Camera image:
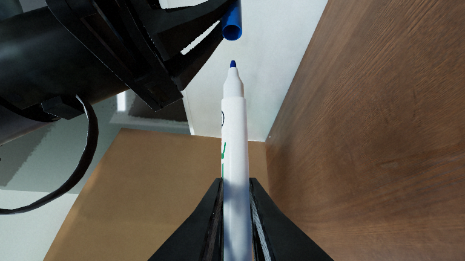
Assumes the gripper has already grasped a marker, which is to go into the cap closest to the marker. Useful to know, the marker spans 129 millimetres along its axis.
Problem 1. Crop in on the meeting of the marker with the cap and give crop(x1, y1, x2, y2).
crop(160, 0, 300, 140)
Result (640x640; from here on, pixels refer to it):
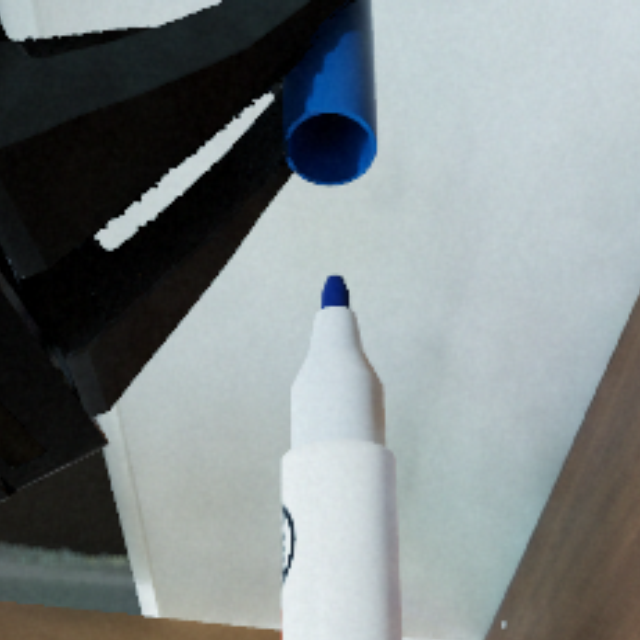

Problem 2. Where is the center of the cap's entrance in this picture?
(330, 149)

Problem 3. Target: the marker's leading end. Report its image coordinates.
(335, 275)

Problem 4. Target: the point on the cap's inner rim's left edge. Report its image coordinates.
(288, 149)

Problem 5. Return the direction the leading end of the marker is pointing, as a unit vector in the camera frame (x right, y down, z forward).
[-0.02, -0.98, 0.18]

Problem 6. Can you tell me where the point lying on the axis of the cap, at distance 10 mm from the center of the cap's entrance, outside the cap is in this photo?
(330, 200)

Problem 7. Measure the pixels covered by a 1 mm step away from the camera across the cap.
5.1

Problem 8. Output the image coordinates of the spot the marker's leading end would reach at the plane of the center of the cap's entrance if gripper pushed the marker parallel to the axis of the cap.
(334, 109)

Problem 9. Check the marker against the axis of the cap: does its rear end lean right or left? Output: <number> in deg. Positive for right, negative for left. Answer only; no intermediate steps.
1

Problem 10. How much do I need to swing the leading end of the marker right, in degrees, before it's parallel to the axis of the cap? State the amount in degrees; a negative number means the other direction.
1

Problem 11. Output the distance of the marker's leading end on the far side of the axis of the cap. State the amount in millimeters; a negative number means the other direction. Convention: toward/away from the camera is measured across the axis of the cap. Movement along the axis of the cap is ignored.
-7.4

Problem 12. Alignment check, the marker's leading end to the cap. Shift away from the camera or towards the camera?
away

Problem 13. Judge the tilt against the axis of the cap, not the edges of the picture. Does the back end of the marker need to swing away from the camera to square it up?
No

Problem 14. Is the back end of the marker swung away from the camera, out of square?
Yes

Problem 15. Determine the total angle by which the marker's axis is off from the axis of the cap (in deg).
6 deg
